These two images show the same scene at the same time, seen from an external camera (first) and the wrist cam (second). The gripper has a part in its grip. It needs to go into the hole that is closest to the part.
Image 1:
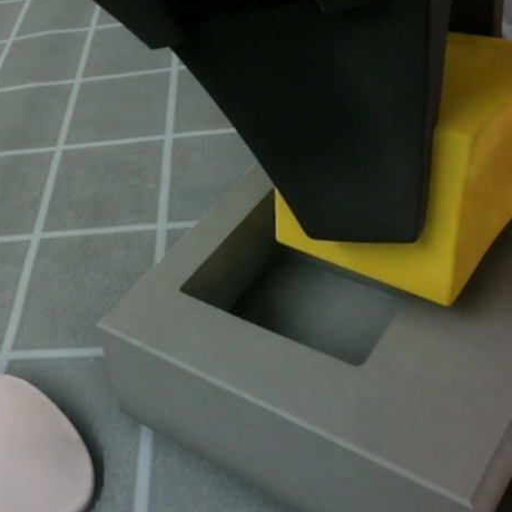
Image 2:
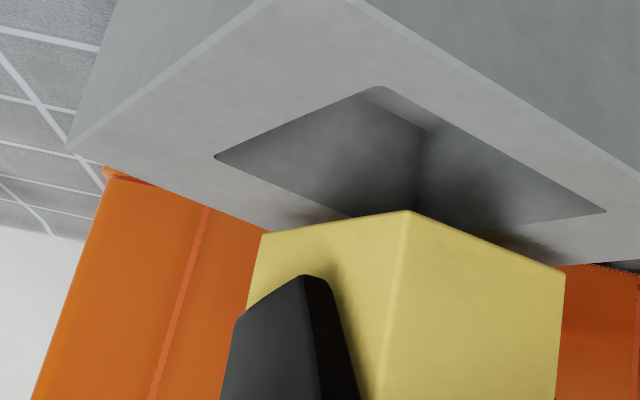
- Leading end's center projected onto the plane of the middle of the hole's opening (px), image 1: (395, 243)

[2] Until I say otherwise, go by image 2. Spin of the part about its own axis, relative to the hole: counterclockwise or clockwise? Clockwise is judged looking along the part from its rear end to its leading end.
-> Clockwise

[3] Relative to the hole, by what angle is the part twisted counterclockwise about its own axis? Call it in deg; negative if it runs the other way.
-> -3
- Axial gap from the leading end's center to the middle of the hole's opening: 4.3 mm
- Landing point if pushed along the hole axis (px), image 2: (412, 225)
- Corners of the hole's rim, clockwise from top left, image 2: (209, 156), (377, 81), (609, 212), (407, 242)
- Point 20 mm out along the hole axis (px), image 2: (367, 323)
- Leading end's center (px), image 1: (397, 227)
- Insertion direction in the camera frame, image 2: [0.22, -0.92, 0.31]

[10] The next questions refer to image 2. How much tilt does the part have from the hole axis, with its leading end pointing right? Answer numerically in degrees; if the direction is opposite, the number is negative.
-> -3

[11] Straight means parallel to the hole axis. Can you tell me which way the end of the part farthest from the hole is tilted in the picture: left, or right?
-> Right
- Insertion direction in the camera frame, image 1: [0.20, 0.75, 0.63]

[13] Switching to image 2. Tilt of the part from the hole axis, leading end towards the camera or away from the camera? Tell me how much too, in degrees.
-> Towards, 3°
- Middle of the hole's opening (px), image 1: (310, 265)

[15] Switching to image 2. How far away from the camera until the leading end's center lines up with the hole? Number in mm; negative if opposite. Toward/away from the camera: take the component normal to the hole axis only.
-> -17.7

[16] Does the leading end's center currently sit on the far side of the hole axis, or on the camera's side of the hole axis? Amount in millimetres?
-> Far side, 17.7 mm
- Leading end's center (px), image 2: (408, 251)
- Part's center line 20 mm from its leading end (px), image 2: (390, 378)
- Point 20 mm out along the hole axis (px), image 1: (309, 187)
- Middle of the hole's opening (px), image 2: (395, 182)
